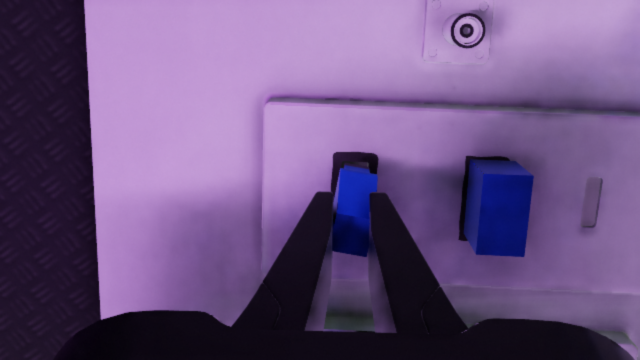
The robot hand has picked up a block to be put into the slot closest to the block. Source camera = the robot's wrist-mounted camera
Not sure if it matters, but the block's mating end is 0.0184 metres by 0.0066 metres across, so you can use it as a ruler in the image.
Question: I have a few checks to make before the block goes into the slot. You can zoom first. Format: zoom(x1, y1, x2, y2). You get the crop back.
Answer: zoom(280, 120, 410, 250)
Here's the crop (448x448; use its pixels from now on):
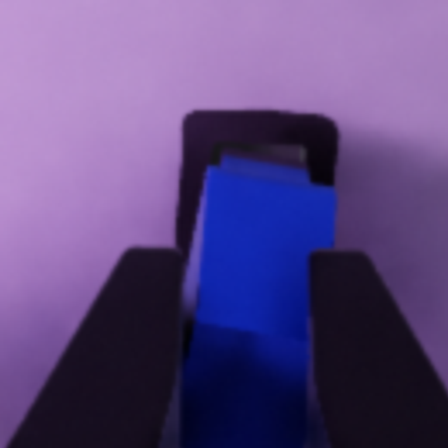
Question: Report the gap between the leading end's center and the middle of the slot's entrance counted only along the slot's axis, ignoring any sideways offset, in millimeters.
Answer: 1.7 mm
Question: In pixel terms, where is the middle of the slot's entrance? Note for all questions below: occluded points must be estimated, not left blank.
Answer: [253, 262]
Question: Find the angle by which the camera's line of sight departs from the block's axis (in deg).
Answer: 21 degrees
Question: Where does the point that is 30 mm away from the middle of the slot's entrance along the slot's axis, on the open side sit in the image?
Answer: [257, 385]
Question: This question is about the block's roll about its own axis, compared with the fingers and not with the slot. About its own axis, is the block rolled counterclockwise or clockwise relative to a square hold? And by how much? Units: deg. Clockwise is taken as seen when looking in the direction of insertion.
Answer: Clockwise, 10 degrees
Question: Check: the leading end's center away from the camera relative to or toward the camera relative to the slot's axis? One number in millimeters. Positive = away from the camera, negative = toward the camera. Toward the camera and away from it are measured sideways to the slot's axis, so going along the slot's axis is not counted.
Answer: -0.4
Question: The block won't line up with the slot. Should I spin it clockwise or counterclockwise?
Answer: Spin it 8° counterclockwise.
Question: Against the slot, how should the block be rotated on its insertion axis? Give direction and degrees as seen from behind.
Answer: Anticlockwise 8°
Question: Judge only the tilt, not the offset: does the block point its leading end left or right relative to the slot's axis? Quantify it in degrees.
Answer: 0 degrees
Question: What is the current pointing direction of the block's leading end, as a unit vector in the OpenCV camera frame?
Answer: [0.03, -0.33, 0.94]
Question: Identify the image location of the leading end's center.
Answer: [242, 263]
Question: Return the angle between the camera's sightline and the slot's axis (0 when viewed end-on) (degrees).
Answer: 16 degrees
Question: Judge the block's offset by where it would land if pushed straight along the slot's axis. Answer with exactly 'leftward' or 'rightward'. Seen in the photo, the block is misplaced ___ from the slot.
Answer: leftward
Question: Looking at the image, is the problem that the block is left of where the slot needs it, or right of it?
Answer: It's left of it.
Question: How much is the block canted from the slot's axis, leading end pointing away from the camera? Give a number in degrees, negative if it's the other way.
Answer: -5
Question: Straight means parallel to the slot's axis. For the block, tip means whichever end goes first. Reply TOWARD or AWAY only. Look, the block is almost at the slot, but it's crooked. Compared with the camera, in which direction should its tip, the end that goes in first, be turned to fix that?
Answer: AWAY
